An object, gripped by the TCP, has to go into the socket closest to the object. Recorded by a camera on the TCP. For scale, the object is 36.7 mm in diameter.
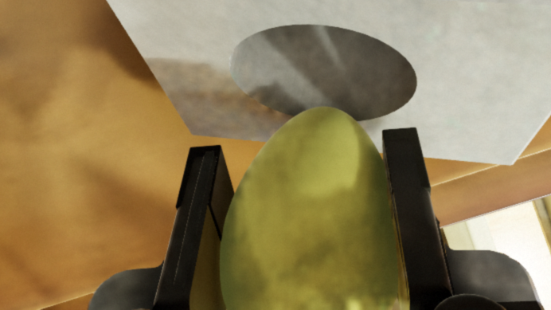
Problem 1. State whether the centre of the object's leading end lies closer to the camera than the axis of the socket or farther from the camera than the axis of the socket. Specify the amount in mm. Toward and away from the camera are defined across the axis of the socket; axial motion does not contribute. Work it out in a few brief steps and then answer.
Leading end at (328, 110), socket at (320, 80)
Gap along the axis ≈ 0.2 mm
Pushed straight in, it lands at (328, 109)
Its miss has a component of 27.6 px farther from the camera
Scale that way ≈ 2.19 px/mm
Offset = 27.6 / 2.19 = 12.6 mm
Final answer: Farther, 12.6 mm

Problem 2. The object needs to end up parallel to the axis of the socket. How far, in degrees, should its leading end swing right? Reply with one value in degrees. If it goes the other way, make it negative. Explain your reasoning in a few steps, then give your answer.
Leading end at (328, 110)
30 mm back along its center line: (312, 240)
If it were straight, that would be at (311, 240)
The difference has a component of 1.3 px right
At about 4.89 px/mm, that's 1.3 / 4.89 = 0.3 mm
Its back end leans asin(0.3 / 30) = 1° that way, so its leading end points left
Final answer: 1

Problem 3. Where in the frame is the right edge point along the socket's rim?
(414, 92)

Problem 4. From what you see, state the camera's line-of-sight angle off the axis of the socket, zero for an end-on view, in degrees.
60°

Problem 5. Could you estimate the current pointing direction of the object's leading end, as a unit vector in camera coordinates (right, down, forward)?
[0.15, -0.91, 0.39]

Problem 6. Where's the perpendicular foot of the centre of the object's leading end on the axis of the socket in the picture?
(320, 81)

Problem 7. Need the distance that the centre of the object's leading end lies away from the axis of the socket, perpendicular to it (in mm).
12.8 mm
